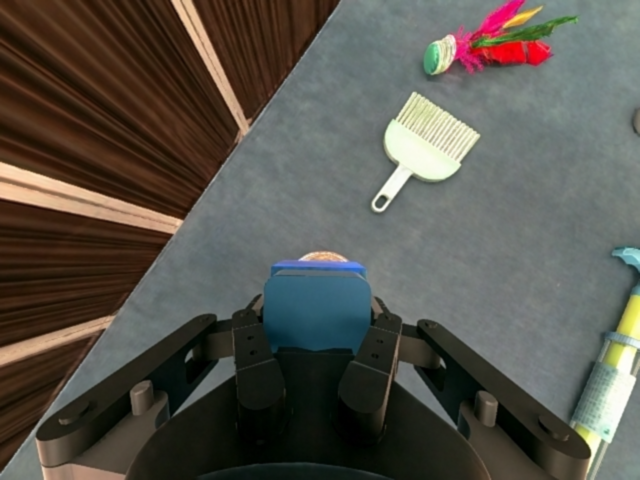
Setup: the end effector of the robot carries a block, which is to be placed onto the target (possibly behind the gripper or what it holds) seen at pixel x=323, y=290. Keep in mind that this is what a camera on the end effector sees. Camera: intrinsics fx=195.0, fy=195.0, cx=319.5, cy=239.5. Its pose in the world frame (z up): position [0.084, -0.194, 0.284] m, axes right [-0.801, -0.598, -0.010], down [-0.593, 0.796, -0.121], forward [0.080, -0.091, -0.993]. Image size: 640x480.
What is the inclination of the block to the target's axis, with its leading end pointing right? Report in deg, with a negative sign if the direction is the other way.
0

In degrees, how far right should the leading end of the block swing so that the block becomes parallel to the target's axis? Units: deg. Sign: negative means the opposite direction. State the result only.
0

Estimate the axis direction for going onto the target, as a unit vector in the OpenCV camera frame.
[0.01, 0.12, 0.99]

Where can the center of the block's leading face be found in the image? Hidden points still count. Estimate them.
[318, 298]

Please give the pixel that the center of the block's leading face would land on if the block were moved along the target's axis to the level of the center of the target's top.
[319, 291]

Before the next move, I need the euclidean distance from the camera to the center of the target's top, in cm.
21.1 cm

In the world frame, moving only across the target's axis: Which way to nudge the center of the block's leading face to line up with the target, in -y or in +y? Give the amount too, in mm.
-y, 3.2 mm

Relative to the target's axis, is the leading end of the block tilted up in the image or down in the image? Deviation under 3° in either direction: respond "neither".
up

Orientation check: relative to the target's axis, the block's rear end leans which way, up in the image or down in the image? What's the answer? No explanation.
down

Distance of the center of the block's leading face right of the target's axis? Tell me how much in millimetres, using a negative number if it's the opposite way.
-3.9

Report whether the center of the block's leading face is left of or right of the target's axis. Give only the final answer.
left

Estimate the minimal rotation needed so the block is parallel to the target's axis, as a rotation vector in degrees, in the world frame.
[6, 4, 0]

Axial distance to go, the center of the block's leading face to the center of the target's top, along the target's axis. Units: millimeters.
Hard to tell from nearly end-on: roughly 28 to 51 mm. A side view would help.

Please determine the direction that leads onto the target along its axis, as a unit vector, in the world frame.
[0.00, 0.00, -1.00]

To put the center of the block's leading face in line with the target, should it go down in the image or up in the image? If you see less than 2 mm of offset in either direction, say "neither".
neither

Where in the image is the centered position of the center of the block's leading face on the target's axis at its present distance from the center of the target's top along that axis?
[323, 296]

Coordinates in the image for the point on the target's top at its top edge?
[323, 250]

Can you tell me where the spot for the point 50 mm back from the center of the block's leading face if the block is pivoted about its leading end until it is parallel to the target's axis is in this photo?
[317, 313]

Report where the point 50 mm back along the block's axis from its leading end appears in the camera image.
[316, 324]

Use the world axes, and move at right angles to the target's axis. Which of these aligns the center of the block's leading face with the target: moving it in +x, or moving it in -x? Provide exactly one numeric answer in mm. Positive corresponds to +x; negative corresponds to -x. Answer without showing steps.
-2.5
